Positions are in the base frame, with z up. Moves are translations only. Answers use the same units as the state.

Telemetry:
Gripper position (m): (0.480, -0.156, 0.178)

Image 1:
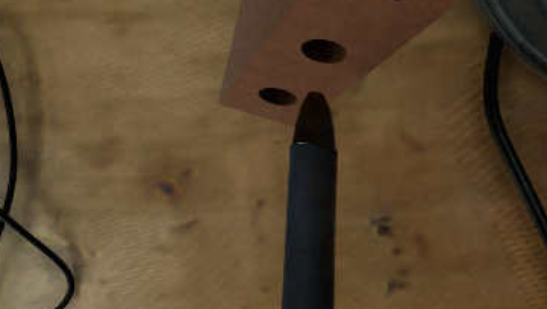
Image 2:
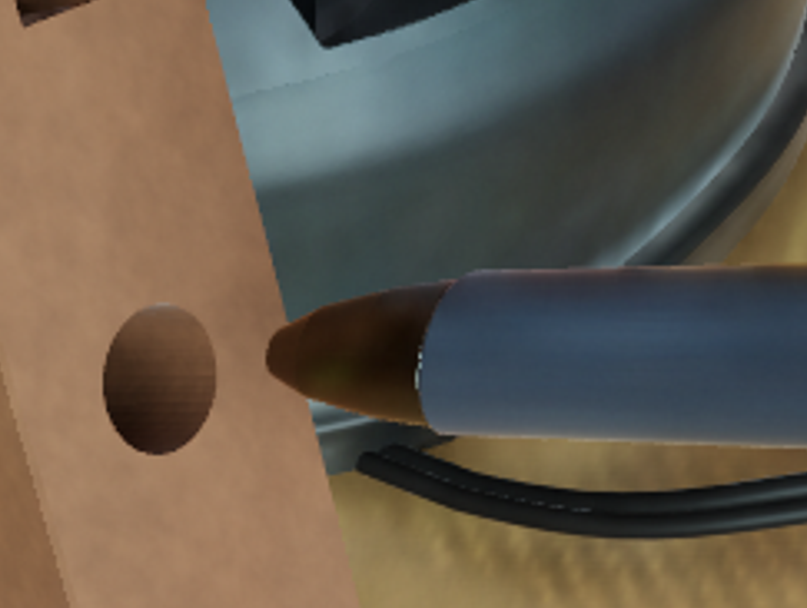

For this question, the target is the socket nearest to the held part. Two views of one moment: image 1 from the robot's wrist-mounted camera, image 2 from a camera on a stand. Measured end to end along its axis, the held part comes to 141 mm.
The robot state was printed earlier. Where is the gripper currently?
(0.480, -0.156, 0.178)
